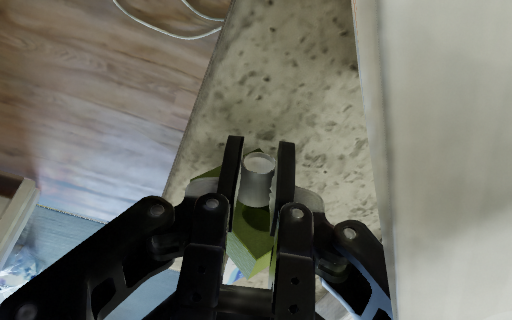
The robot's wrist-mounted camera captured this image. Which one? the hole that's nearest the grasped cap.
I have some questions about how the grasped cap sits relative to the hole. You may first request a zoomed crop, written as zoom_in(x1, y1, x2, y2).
zoom_in(200, 140, 310, 250)
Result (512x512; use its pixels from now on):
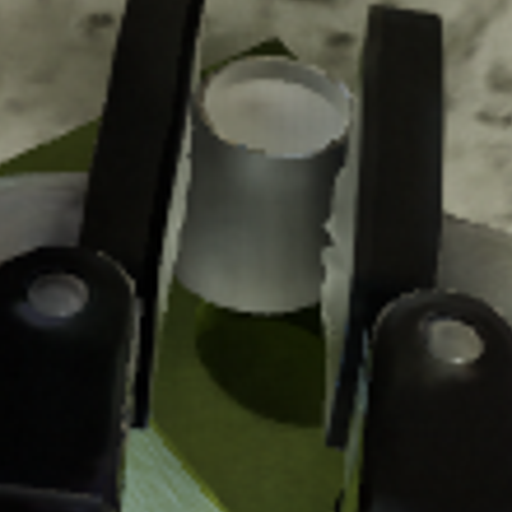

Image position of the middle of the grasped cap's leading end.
[255, 252]

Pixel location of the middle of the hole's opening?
[294, 340]

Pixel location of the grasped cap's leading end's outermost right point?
[347, 276]

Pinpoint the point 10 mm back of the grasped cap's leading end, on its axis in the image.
[266, 172]

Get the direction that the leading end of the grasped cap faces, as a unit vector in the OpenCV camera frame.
[-0.10, 0.78, 0.61]

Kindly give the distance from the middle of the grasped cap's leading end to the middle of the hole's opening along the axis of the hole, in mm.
9.9

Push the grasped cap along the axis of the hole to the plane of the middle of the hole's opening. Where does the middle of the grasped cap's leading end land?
[233, 311]

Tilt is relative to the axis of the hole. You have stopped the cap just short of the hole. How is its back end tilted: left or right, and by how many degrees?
Left, 10.0°

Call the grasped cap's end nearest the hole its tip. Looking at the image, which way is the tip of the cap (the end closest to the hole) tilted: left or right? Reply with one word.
right

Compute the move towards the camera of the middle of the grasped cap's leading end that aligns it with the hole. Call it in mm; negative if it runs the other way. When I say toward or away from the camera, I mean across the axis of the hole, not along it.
0.5

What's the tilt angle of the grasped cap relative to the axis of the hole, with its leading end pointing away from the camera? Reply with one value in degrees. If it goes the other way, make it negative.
-7.2

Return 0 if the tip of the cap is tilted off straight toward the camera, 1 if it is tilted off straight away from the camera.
0

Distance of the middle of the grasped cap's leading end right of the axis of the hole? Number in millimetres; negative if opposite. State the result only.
-6.7
